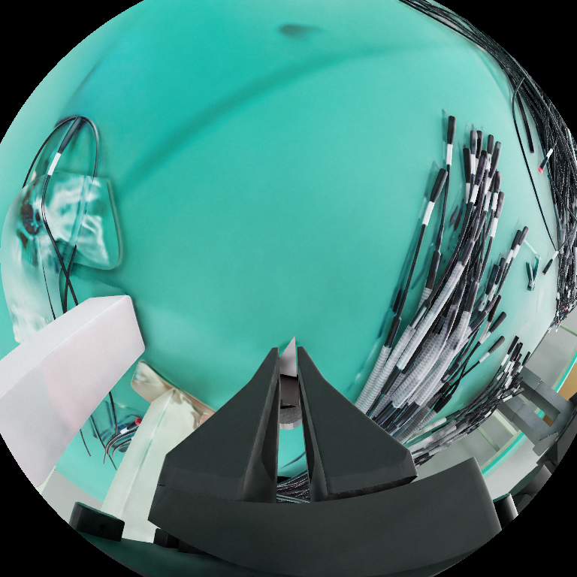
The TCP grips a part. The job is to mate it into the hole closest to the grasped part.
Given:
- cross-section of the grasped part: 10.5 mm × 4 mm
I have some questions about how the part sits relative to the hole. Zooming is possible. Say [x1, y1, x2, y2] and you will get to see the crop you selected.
[240, 340, 340, 440]
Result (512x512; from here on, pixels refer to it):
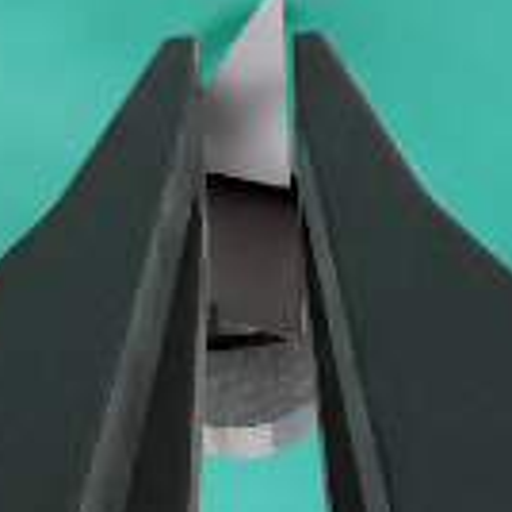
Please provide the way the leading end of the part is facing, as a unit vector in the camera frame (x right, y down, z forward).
[0.05, 0.81, 0.58]
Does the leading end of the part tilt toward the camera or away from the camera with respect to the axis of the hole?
Toward
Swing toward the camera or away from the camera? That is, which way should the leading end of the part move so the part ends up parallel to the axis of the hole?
Away
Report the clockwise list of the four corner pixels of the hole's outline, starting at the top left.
(177, 305), (284, 292), (292, 341), (183, 355)
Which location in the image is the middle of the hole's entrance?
(234, 323)
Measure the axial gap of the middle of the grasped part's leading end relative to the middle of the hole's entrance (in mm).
0.9 mm
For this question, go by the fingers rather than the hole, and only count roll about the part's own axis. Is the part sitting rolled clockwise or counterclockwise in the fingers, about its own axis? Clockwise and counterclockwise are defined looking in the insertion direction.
Clockwise
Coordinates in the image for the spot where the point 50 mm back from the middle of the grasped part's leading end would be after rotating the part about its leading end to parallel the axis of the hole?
(246, 115)
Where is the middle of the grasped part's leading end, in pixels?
(264, 320)
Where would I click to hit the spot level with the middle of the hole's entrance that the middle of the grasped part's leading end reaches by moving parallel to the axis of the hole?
(265, 322)
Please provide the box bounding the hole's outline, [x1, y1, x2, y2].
[177, 292, 292, 355]
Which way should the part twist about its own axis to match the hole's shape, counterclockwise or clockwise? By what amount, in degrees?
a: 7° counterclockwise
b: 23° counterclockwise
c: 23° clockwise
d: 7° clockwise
b
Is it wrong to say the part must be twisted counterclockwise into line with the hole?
No
